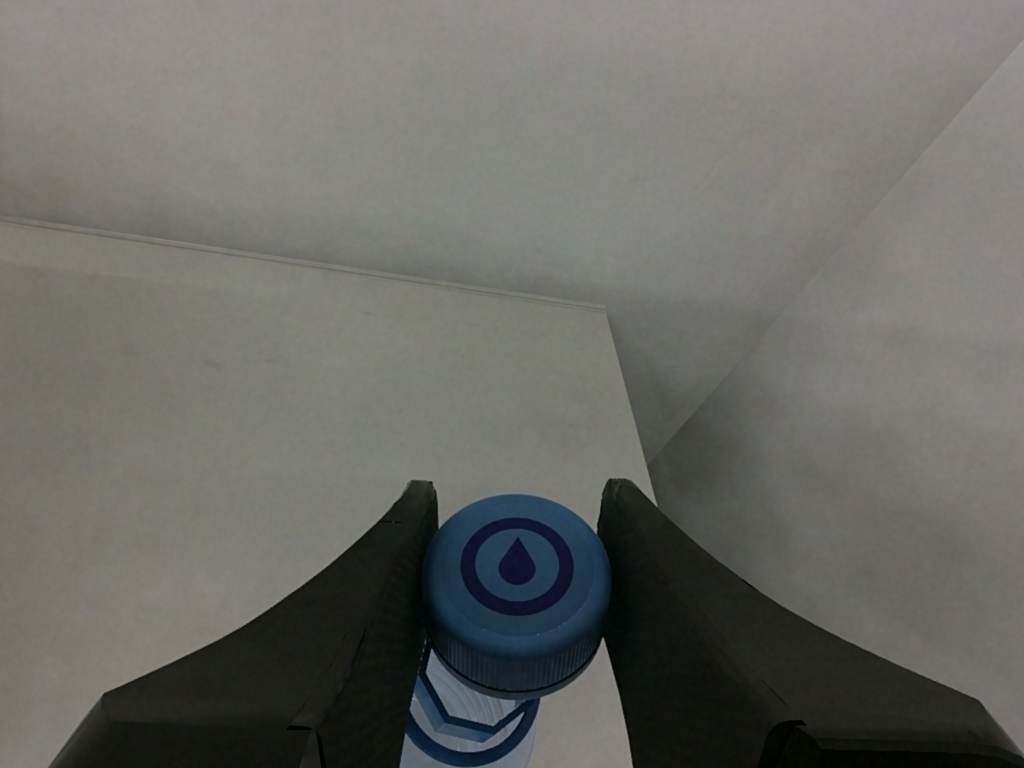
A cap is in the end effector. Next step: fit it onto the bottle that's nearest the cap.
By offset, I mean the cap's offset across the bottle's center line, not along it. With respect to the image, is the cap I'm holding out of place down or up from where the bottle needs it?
up
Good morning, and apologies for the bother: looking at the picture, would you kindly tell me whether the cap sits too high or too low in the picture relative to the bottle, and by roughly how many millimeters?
Too high, by 3.3 mm
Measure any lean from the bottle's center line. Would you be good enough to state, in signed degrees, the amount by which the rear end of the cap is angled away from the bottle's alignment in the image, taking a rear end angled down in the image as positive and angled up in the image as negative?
-11°
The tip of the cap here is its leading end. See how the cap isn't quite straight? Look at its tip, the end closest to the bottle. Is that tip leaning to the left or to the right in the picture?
Right
